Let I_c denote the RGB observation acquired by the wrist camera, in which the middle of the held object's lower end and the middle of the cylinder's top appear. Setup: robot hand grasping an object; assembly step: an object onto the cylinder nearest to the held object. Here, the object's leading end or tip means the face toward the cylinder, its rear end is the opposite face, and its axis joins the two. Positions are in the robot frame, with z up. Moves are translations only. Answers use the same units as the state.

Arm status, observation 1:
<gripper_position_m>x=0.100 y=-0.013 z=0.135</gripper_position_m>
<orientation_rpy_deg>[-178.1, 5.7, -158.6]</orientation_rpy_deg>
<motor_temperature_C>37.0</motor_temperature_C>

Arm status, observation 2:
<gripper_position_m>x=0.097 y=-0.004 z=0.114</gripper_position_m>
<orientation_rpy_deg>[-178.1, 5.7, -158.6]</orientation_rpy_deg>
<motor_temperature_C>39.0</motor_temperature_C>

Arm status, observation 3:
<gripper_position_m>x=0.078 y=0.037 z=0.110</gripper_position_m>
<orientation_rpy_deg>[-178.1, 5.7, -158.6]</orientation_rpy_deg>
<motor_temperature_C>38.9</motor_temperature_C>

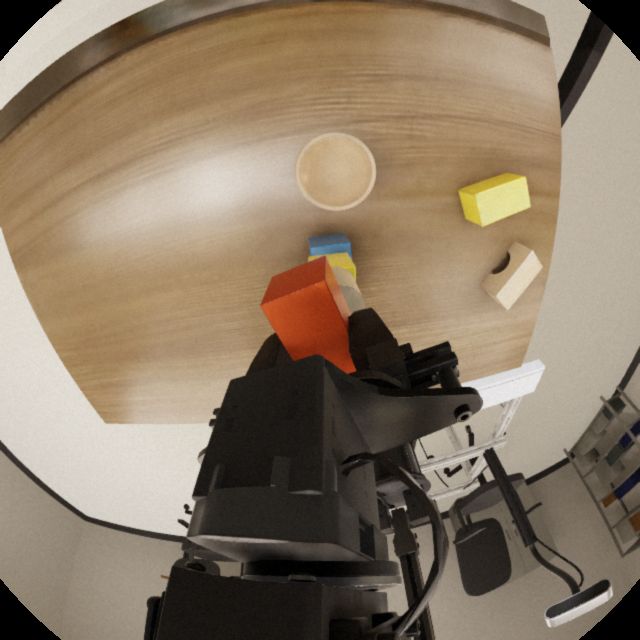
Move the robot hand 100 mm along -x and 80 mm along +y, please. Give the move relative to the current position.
x=-0.100 y=0.080 z=0.000
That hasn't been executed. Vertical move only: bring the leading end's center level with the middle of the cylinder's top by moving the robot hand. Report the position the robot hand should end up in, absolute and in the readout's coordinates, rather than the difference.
x=0.078 y=0.037 z=0.101
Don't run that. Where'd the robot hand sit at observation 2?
x=0.097 y=-0.004 z=0.114
